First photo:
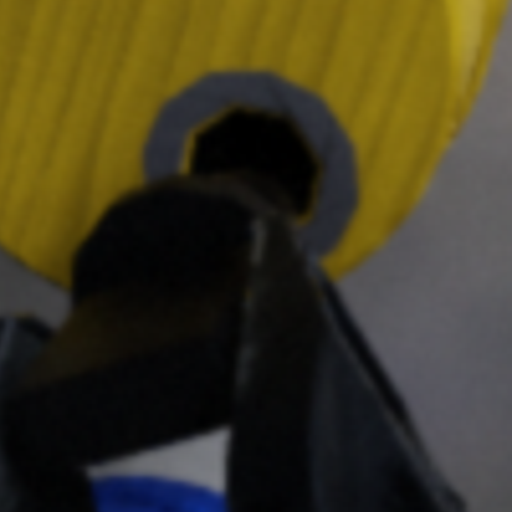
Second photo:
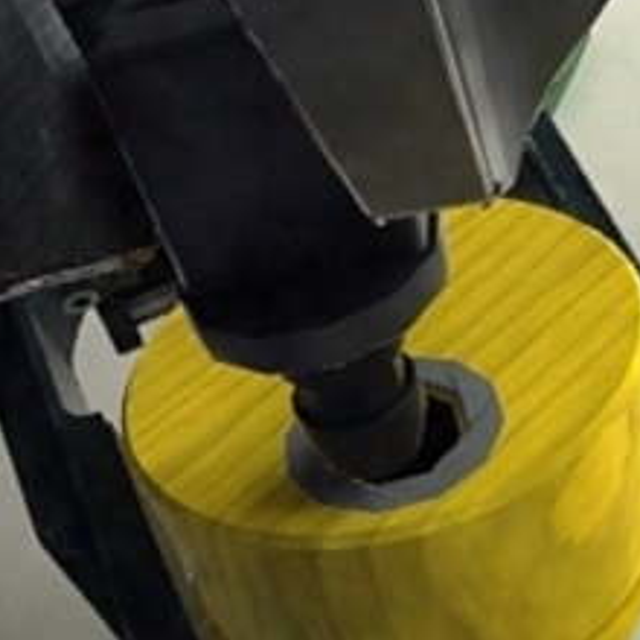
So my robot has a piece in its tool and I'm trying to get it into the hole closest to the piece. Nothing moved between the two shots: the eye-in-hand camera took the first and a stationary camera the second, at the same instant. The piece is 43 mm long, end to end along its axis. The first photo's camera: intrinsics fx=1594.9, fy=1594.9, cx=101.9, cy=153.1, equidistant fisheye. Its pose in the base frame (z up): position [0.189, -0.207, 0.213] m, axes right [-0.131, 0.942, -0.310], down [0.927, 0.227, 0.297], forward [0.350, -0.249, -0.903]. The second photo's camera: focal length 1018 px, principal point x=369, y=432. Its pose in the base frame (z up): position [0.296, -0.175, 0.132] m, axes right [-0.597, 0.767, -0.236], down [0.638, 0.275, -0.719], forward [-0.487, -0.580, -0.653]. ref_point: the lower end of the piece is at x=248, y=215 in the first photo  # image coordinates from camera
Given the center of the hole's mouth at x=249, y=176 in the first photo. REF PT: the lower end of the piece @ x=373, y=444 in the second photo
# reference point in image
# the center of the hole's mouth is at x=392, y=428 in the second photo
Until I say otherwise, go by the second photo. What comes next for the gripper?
Shift the piece 2.2 mm right and 2.9 mm to the far side. Then slide it straight in.
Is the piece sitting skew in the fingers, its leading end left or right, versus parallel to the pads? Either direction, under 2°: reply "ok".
ok
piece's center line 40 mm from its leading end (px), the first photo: x=133, y=396
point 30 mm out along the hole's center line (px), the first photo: x=167, y=289
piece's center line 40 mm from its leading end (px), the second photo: x=238, y=48
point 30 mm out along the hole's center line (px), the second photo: x=309, y=158
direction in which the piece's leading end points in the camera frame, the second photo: [0.24, 0.70, 0.67]
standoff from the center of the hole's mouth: 1.3 mm
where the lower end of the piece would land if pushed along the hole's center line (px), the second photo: x=377, y=454
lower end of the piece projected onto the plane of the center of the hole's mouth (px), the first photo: x=251, y=211
